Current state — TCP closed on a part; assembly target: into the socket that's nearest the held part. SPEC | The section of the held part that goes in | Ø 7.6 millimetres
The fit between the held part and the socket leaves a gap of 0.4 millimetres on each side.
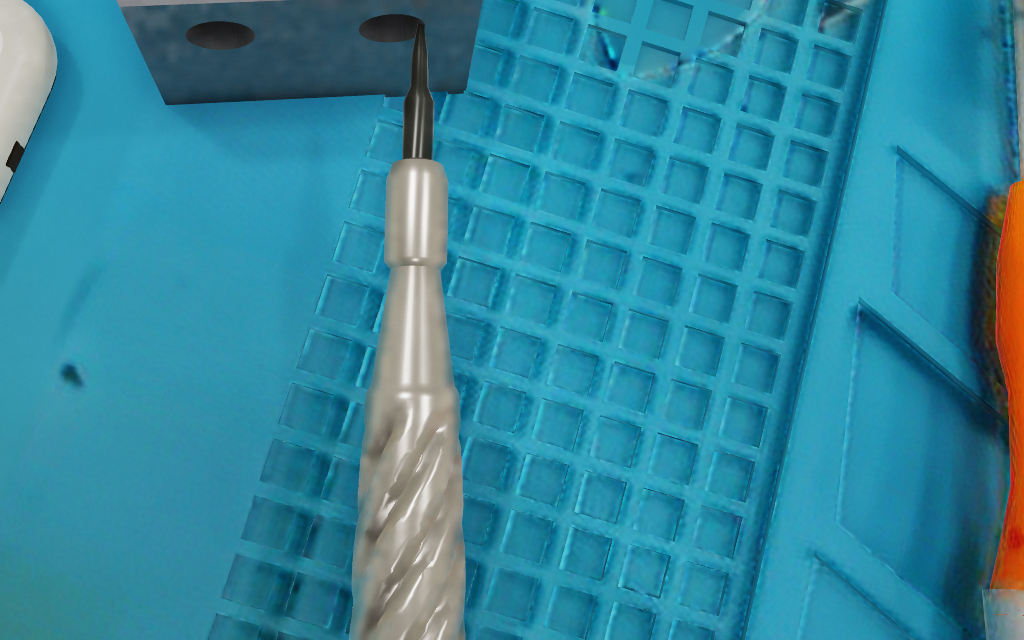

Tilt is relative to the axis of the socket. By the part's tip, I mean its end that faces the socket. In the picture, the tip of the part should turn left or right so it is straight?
left

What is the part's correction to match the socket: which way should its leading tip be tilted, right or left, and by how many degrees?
Left, 6 degrees

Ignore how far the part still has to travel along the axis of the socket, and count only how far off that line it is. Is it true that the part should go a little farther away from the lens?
Yes

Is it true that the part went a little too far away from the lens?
No

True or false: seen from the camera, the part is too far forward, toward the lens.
True

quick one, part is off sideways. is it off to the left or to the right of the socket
to the right

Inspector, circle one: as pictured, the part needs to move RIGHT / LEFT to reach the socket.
Left

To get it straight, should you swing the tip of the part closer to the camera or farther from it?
farther

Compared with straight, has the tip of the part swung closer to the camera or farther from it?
closer

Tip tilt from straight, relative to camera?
3° toward the camera.
